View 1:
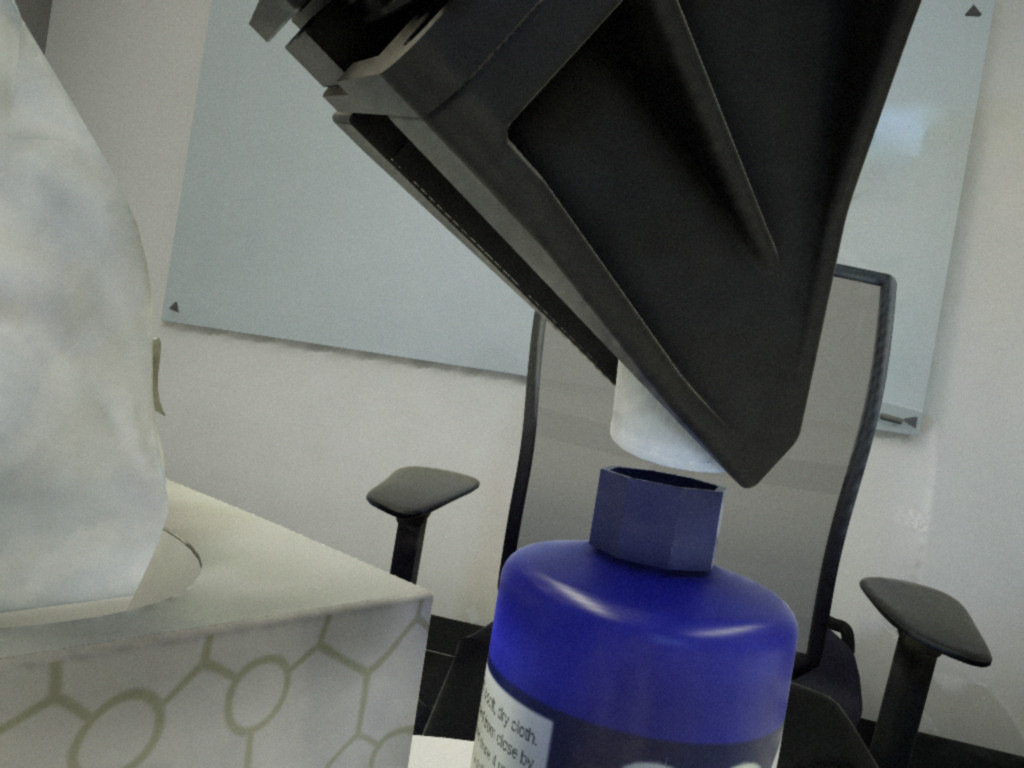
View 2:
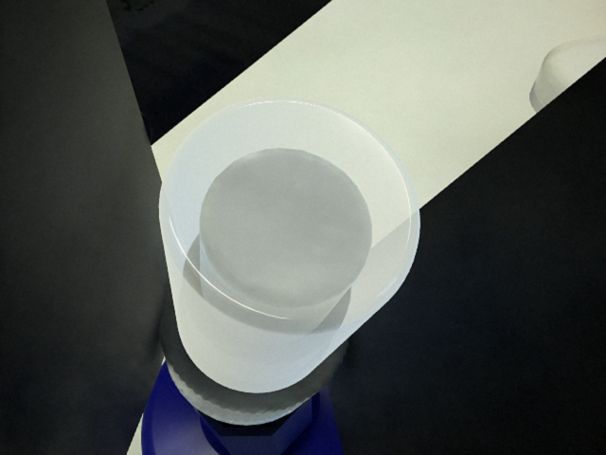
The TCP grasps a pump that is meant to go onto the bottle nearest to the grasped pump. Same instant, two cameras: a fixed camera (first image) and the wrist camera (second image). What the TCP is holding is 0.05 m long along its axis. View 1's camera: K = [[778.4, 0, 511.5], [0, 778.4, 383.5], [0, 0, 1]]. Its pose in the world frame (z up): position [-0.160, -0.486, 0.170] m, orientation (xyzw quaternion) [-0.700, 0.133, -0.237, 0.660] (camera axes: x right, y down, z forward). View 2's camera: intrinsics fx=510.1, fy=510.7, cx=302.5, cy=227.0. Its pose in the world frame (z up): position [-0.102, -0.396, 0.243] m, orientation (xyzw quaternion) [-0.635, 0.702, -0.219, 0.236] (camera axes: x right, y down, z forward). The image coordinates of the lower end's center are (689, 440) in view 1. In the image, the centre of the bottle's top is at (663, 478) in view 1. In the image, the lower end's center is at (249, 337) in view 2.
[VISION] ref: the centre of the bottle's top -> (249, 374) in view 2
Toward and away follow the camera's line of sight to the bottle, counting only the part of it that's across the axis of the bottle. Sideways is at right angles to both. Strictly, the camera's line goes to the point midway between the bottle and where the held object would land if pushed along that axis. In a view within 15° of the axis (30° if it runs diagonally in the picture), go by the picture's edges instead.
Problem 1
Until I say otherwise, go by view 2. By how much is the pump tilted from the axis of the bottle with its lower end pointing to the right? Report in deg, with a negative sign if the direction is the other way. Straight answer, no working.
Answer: -7.5
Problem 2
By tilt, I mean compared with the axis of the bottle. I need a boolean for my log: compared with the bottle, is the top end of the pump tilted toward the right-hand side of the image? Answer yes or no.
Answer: yes
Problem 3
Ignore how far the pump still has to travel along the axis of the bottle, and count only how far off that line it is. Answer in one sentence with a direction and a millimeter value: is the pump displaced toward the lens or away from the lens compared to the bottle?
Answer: It is displaced 3.3 mm away from the lens.
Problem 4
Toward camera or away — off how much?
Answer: 3.3 mm away from the camera.
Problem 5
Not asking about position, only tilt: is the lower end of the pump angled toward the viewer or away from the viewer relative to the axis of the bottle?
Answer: Away
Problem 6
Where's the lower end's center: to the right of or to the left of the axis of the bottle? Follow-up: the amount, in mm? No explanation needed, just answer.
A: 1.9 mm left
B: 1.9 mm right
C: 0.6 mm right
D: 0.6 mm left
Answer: B
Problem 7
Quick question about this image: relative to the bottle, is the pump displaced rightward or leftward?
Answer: It's displaced rightward.
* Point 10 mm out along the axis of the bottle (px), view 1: (673, 420)
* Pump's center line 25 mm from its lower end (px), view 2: (264, 292)
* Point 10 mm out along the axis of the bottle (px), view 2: (241, 351)
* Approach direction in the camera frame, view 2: [0.05, 0.61, 0.79]
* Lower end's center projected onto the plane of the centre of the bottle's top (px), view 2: (254, 354)
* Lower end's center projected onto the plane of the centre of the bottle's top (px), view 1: (683, 480)
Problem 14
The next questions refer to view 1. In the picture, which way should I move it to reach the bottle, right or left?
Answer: left
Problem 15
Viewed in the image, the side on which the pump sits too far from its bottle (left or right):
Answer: Right
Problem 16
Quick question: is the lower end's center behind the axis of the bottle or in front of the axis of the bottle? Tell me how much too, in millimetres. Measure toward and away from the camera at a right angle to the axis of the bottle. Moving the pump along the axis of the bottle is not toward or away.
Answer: Behind, 1.8 mm
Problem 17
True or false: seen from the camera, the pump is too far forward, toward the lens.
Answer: False
